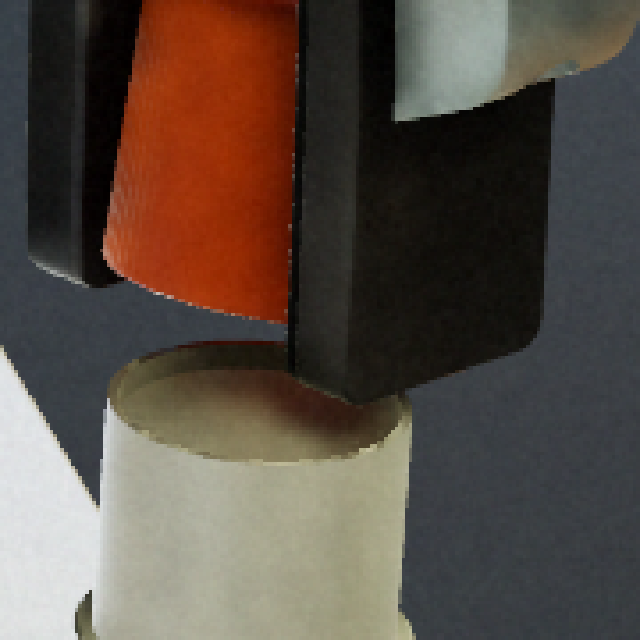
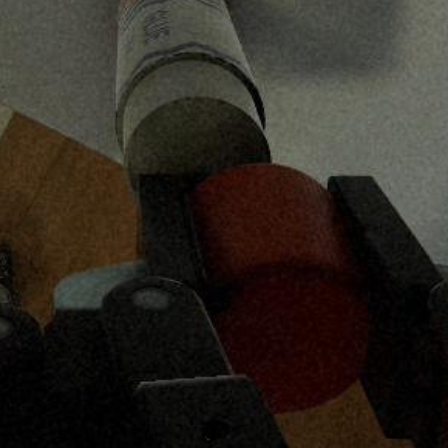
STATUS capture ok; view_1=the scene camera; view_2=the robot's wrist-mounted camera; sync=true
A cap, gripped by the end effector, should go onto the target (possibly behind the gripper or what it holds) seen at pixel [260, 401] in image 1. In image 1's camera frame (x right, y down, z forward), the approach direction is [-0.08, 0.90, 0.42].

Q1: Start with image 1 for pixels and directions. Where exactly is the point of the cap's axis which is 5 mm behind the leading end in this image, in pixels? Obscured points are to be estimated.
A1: (283, 218)
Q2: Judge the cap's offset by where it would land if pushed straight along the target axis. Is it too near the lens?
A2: No
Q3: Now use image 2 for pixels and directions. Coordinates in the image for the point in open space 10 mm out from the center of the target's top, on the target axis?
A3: (201, 192)
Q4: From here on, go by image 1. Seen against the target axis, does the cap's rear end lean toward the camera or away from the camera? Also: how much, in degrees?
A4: away, 9°
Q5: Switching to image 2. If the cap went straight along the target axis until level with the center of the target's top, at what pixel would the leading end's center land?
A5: (251, 223)
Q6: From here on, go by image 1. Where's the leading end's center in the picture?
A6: (274, 280)
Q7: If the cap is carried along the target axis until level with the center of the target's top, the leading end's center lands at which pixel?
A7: (270, 334)
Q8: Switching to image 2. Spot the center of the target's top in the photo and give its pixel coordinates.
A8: (197, 166)
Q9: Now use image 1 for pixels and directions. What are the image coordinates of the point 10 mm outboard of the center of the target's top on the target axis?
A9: (268, 281)
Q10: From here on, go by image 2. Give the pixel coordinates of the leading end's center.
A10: (255, 235)
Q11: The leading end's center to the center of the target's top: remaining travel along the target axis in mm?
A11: 4.6 mm
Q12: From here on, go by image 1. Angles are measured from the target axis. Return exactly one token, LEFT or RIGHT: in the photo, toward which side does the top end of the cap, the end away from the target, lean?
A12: RIGHT
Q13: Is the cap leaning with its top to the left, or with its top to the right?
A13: Top to the right
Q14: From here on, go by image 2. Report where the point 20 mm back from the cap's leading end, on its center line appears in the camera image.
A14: (278, 322)
